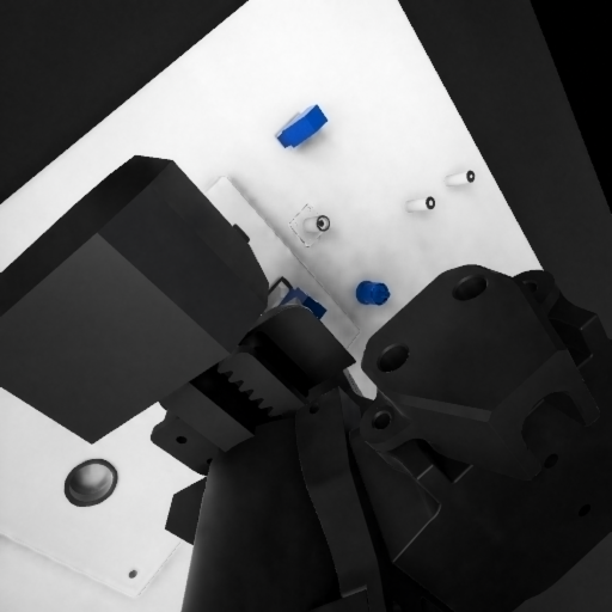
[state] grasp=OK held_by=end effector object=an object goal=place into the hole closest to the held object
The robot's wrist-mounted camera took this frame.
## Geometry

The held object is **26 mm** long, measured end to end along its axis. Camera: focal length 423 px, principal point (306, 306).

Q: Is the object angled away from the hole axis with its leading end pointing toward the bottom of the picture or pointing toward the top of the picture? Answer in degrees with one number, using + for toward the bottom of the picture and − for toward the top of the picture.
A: -14
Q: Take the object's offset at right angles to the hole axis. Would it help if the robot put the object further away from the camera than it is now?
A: No
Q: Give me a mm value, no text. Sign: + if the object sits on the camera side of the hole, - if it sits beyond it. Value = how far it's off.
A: -4
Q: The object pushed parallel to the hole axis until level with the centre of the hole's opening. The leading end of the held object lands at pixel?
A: (283, 303)
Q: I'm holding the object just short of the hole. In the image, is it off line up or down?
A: down
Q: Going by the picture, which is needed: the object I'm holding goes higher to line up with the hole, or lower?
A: higher
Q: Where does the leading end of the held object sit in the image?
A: (288, 304)
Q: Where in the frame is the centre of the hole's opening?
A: (276, 299)
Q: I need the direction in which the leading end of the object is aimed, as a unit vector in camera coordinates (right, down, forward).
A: [-0.33, -0.30, 0.90]
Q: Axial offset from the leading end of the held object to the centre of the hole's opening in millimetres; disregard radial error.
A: 6 mm
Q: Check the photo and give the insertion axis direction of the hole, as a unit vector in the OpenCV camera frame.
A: [-0.49, -0.09, 0.87]
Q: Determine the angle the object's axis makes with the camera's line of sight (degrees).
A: 25
